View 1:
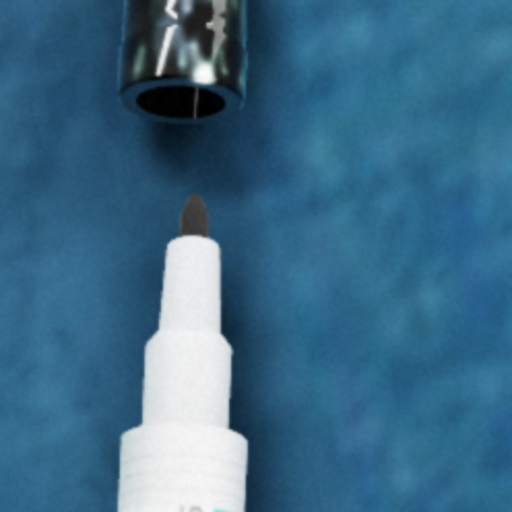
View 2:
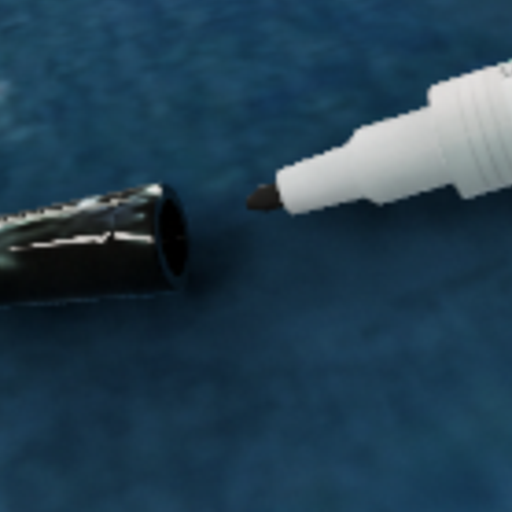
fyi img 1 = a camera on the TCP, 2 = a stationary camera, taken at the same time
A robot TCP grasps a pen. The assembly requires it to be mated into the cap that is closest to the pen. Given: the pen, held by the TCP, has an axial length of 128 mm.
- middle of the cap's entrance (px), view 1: (180, 102)
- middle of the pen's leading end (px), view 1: (195, 197)
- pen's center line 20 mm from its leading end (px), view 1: (188, 352)
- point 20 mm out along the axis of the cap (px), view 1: (173, 268)
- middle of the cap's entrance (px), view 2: (173, 237)
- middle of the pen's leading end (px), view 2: (247, 204)
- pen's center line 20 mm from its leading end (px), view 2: (372, 165)
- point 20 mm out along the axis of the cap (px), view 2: (304, 218)
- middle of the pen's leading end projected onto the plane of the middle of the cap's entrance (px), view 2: (171, 215)
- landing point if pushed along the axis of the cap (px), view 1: (200, 97)

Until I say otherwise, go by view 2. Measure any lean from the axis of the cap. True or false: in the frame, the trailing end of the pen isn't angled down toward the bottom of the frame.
True

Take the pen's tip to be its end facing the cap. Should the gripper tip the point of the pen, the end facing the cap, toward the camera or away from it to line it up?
Toward the camera

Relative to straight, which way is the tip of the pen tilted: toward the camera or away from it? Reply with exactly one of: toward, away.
away
